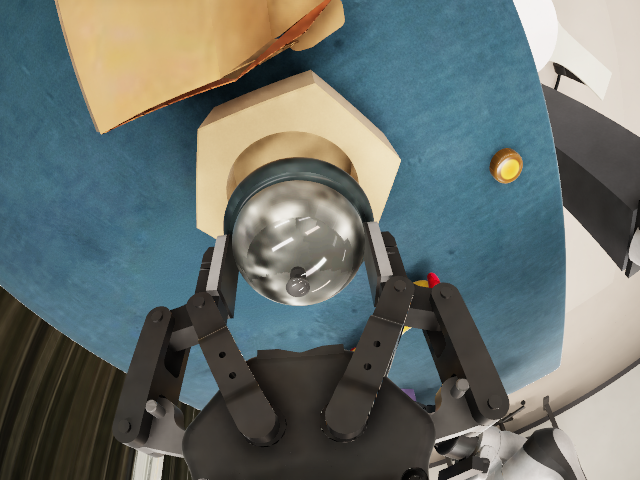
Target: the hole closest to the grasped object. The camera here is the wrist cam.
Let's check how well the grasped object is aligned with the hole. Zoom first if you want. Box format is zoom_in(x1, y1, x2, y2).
zoom_in(170, 70, 520, 420)
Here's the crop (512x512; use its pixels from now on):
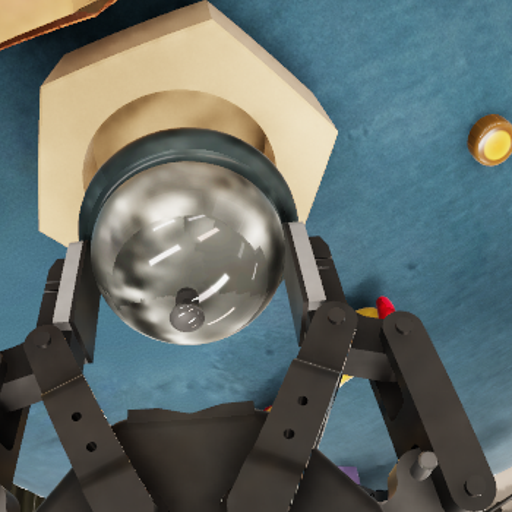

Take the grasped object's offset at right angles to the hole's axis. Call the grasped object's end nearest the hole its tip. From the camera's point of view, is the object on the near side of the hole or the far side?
The far side.

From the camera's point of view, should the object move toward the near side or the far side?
Toward the near side.

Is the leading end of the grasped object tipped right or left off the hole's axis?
right

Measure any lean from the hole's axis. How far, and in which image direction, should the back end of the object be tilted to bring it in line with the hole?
2° to the right

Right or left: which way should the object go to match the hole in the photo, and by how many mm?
Left, 2.8 mm

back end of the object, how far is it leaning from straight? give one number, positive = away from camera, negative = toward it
-10°

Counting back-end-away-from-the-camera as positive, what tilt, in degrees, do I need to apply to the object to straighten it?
10 degrees
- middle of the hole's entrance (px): x=179, y=182
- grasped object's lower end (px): x=188, y=234
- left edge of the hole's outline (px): x=83, y=185
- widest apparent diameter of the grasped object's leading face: 218 px
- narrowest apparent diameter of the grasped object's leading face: 195 px
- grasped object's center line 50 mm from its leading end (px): x=187, y=315
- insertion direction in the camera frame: [-0.08, -0.62, 0.78]
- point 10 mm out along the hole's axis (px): x=179, y=194
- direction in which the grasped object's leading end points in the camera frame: [-0.05, -0.48, 0.88]
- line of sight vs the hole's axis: 31 degrees
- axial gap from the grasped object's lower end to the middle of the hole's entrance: 34.2 mm
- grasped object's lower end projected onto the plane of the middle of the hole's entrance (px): x=186, y=186
